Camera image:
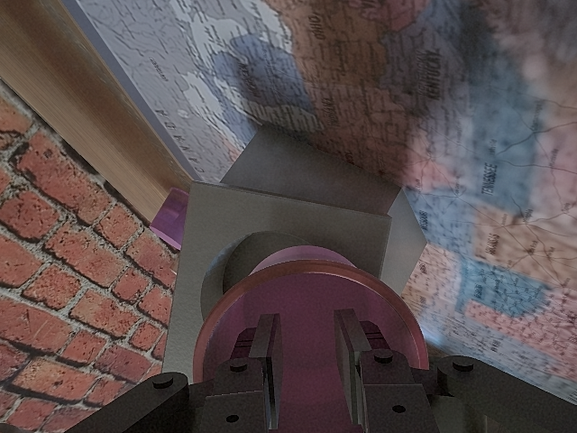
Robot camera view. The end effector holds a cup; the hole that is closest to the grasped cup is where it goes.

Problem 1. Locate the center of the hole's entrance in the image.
(270, 304)

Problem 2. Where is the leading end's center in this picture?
(305, 309)

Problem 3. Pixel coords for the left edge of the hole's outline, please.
(200, 301)

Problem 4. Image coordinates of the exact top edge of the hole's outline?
(270, 230)

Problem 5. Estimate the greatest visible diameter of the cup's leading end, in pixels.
132 px

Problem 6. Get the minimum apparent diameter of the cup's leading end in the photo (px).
124 px

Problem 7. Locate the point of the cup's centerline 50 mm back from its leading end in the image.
(310, 371)

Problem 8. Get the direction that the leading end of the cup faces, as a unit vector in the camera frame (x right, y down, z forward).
[0.01, -0.17, 0.99]

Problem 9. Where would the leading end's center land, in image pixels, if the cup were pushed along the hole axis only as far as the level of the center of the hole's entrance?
(307, 304)

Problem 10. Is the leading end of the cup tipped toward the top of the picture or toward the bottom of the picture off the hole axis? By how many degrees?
up, 7°

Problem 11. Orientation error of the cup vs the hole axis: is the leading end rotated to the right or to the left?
left

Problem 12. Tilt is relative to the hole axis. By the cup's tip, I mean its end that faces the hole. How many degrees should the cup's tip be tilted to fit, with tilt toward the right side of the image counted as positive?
9°

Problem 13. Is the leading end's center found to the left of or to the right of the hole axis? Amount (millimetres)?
right, 17 mm

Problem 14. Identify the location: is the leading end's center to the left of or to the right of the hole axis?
right

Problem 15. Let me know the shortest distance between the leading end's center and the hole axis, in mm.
17 mm
